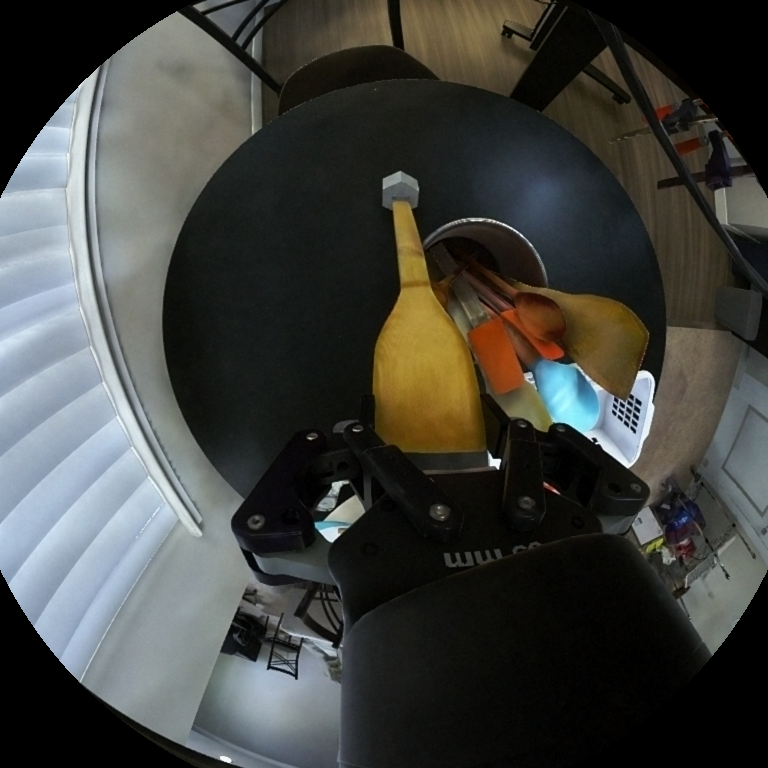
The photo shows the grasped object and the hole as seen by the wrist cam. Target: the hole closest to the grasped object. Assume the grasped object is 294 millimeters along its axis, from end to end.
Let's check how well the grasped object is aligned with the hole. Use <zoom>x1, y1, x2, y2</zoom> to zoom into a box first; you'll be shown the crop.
<zoom>350, 150, 450, 250</zoom>
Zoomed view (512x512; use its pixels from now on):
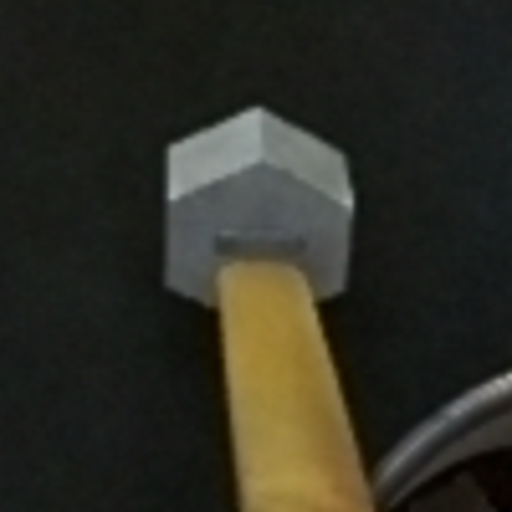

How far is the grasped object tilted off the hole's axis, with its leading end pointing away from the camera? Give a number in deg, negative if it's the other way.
7.8

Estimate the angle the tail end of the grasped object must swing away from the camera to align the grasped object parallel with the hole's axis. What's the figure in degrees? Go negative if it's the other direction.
7.8
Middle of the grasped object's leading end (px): (259, 270)
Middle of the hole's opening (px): (258, 245)
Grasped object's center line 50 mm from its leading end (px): (274, 360)
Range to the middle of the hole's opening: 38.0 cm
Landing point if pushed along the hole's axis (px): (257, 244)
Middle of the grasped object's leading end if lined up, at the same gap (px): (260, 271)
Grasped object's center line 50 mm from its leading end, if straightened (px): (268, 387)
